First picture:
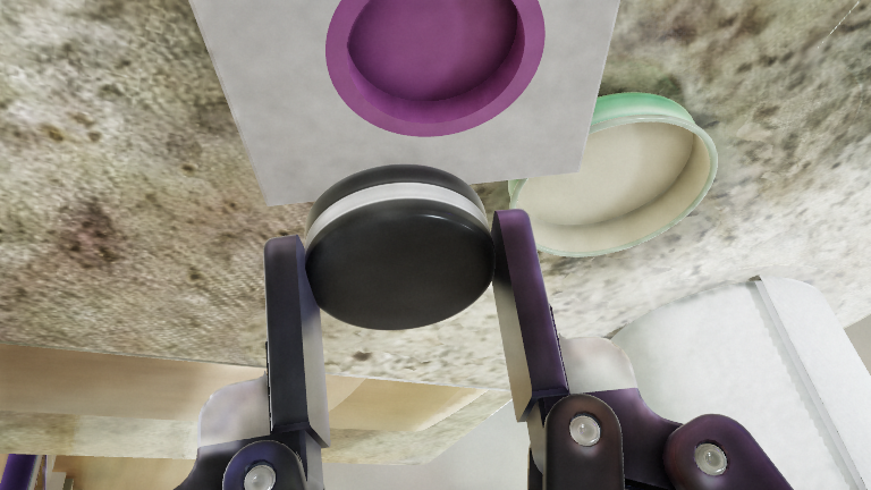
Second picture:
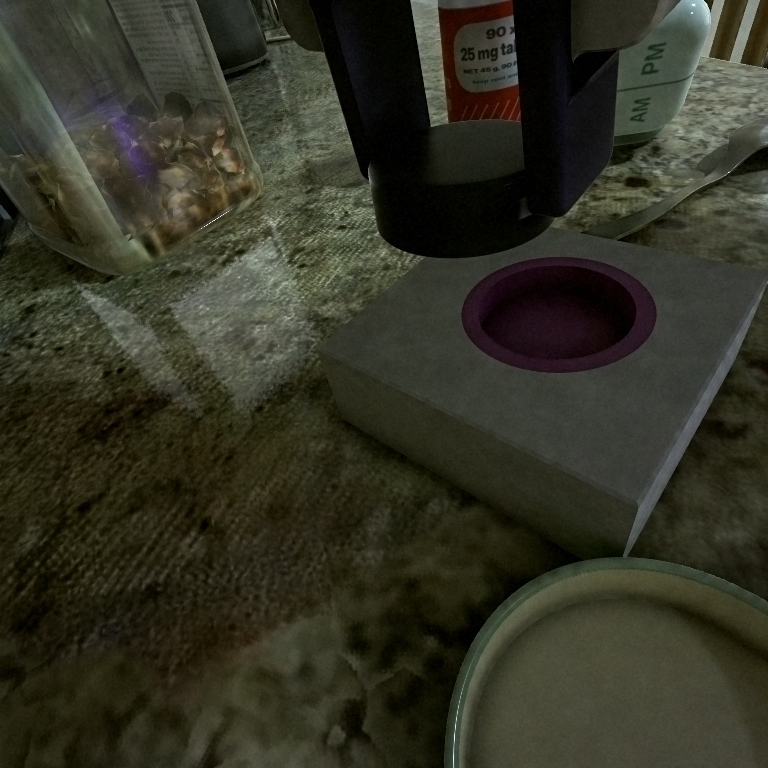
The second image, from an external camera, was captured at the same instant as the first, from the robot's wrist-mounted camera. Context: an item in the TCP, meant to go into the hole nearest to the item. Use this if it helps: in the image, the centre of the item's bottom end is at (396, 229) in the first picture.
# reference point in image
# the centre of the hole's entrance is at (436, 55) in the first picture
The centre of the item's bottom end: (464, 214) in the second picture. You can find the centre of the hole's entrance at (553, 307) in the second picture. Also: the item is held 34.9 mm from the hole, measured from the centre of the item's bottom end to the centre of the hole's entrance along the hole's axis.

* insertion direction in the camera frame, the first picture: [-0.12, -0.80, 0.59]
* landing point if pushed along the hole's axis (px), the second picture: (473, 332)

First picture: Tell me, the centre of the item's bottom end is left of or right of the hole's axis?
left

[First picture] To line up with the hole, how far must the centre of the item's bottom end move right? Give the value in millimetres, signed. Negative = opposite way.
14.9

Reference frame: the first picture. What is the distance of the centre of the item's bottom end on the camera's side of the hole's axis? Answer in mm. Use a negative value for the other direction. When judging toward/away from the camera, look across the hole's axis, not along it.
-18.0
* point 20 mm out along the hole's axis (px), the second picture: (557, 244)
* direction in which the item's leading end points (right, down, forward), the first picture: [-0.13, -0.76, 0.64]
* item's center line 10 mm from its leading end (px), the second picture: (462, 170)

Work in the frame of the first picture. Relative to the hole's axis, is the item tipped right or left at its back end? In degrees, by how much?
1° right
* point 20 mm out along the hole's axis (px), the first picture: (448, 113)

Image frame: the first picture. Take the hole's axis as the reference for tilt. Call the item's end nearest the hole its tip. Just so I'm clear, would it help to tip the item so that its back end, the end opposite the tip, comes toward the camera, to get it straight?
No
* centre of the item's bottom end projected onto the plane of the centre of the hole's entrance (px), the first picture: (384, 123)
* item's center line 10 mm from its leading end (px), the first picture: (400, 264)
